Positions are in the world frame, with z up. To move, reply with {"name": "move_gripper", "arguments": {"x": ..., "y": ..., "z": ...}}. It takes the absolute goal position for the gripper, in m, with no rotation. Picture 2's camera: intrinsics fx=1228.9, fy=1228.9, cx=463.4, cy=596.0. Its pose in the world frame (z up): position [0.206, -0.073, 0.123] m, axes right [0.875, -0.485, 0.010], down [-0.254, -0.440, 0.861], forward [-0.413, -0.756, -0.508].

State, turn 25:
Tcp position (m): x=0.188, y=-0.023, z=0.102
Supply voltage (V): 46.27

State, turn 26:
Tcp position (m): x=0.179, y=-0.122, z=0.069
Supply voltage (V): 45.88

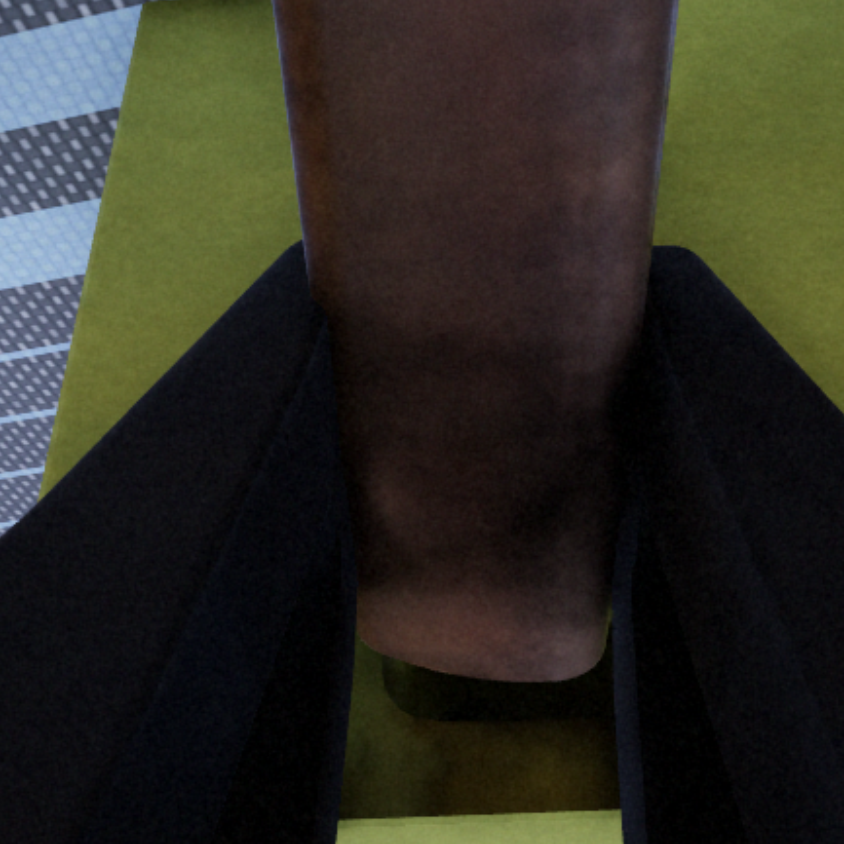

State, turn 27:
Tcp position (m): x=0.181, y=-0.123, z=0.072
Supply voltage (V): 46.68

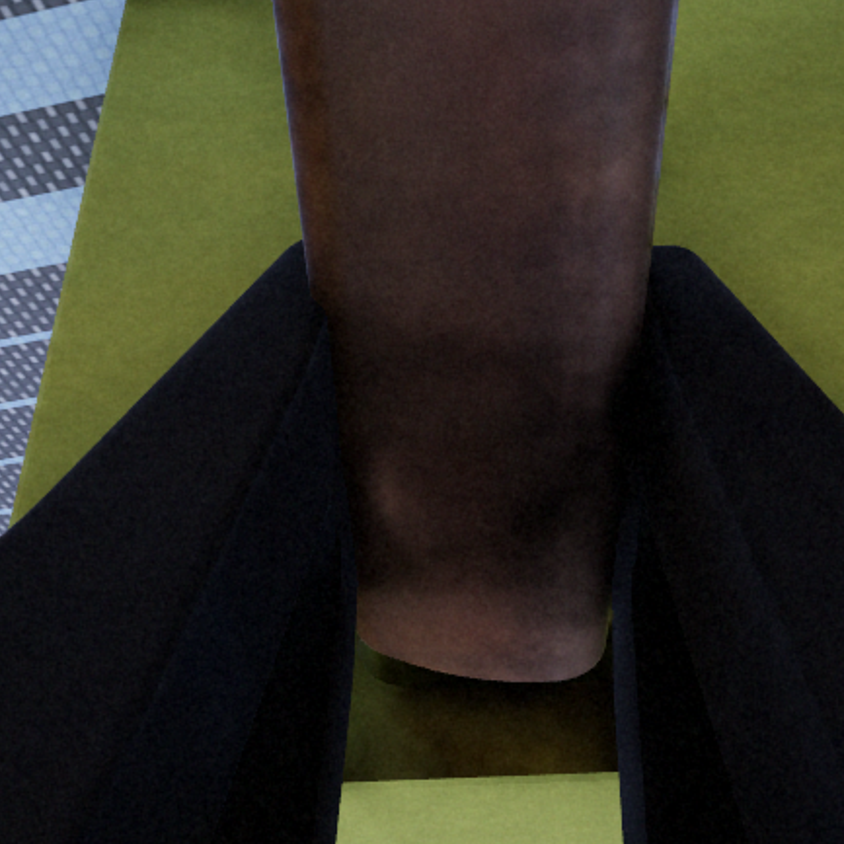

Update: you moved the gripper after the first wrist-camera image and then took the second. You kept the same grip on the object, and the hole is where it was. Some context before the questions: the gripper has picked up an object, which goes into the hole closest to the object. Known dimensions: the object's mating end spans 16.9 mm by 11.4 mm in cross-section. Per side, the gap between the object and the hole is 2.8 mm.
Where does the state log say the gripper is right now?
x=0.181, y=-0.123, z=0.072
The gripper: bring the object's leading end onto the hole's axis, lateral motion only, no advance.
{"name": "move_gripper", "arguments": {"x": 0.183, "y": -0.124, "z": 0.068}}
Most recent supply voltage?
46.68 V
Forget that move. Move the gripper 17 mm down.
{"name": "move_gripper", "arguments": {"x": 0.181, "y": -0.123, "z": 0.055}}
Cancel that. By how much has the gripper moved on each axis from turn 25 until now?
x=-0.007, y=-0.100, z=-0.030
